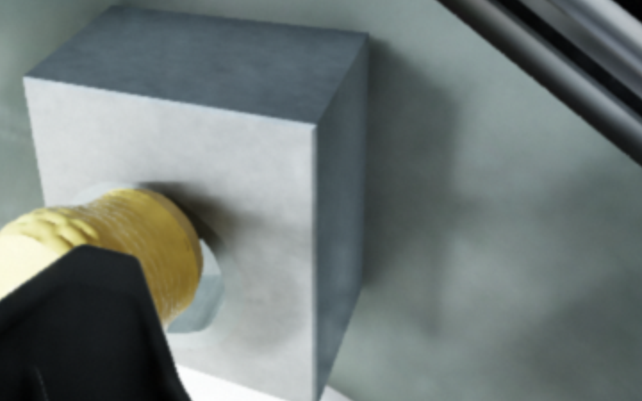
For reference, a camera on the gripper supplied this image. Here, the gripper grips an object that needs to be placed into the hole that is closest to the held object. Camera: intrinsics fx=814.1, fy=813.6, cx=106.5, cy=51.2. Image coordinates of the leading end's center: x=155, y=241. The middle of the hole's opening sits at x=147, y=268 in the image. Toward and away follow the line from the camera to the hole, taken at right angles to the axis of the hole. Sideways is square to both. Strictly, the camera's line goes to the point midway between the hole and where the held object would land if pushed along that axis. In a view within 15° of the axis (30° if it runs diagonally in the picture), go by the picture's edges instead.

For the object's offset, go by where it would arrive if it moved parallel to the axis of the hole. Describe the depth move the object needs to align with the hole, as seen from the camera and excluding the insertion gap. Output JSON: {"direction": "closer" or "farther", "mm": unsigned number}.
{"direction": "farther", "mm": 13}
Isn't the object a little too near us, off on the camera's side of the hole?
Yes
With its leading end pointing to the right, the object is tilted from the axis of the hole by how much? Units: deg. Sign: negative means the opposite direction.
13
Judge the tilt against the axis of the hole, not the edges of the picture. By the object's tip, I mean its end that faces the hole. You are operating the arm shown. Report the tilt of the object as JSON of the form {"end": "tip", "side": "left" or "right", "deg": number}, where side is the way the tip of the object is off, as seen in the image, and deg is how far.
{"end": "tip", "side": "right", "deg": 13}
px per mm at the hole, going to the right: 4.5
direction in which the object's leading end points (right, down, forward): [0.64, -0.28, 0.71]
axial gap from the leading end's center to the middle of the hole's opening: 4 mm
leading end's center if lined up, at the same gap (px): x=139, y=279
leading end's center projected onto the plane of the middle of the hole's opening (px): x=163, y=230
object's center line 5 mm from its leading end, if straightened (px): x=145, y=256
